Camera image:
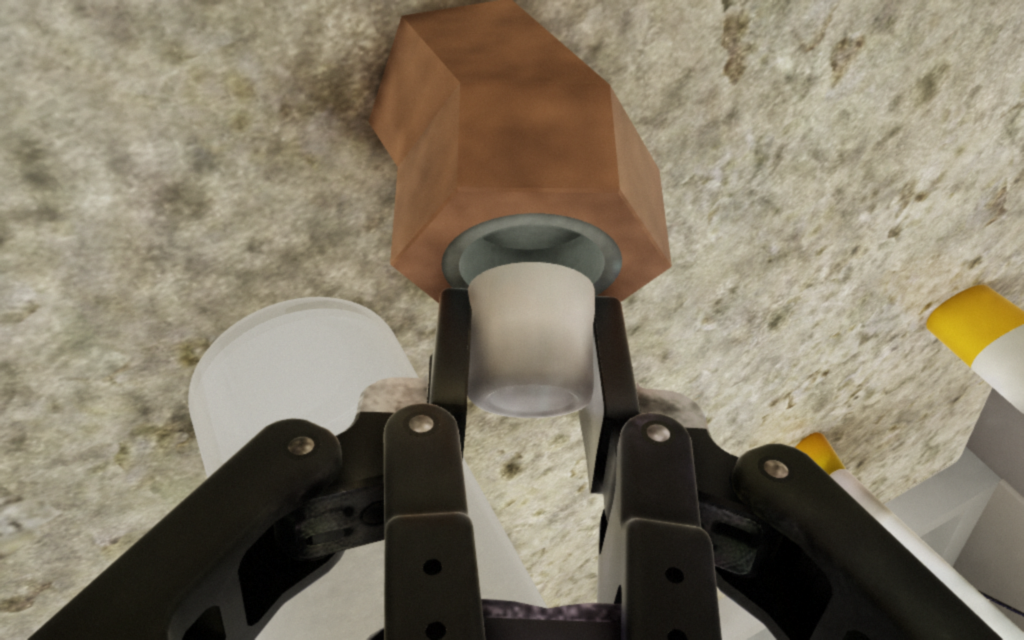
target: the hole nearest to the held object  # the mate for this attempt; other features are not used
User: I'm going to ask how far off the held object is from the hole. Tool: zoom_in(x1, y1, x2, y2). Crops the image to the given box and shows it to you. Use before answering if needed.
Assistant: zoom_in(410, 180, 690, 460)
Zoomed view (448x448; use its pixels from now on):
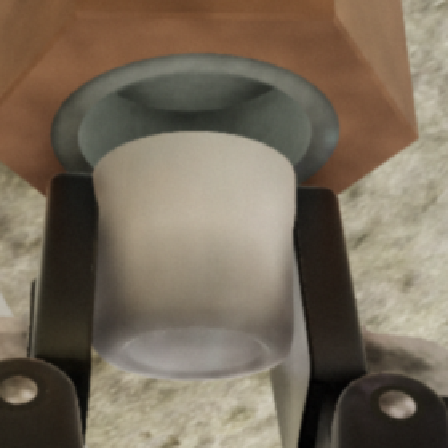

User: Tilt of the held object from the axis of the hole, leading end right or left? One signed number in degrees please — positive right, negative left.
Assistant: 1

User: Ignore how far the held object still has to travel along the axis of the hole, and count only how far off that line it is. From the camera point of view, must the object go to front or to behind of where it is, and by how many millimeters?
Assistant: To front, 5 mm

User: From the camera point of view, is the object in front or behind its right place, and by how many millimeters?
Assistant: Behind, 5 mm

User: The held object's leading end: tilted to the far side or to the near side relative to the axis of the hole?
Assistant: near side

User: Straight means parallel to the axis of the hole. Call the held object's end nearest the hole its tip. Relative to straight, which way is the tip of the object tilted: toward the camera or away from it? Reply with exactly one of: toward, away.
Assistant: toward
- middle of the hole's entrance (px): (194, 140)
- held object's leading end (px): (193, 178)
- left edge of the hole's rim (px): (78, 143)
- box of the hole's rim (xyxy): [78, 71, 311, 198]
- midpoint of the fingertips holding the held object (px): (189, 235)
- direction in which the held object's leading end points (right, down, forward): [0.00, -0.91, 0.41]
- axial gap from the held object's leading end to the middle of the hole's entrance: 3 mm
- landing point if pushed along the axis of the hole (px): (192, 160)
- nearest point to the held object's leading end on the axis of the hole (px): (195, 158)
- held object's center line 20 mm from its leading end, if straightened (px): (196, 317)
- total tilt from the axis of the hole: 5°
